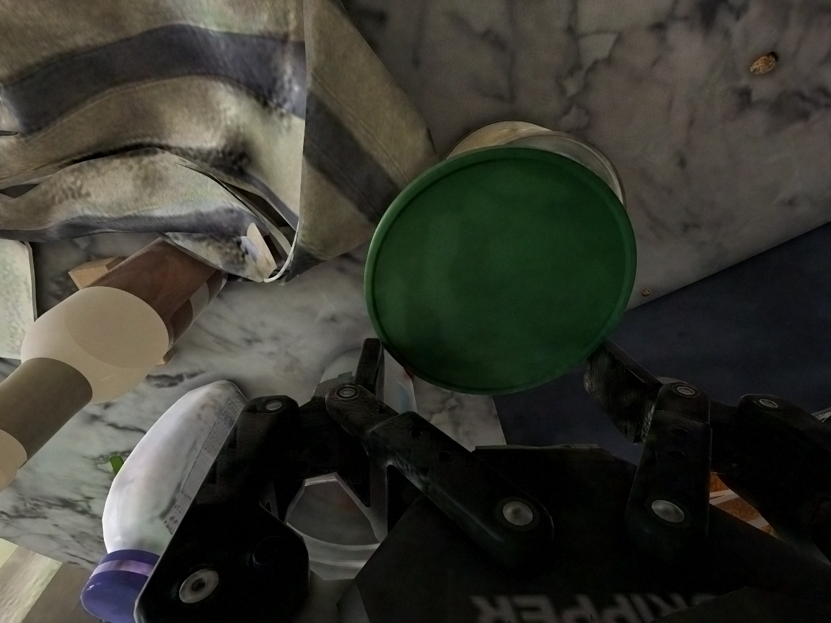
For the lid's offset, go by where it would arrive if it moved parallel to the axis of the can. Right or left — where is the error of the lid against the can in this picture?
Left
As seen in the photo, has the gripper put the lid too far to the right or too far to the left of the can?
It has put it too far to the left.
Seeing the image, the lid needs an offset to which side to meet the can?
The right
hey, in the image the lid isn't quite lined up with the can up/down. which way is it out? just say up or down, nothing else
down
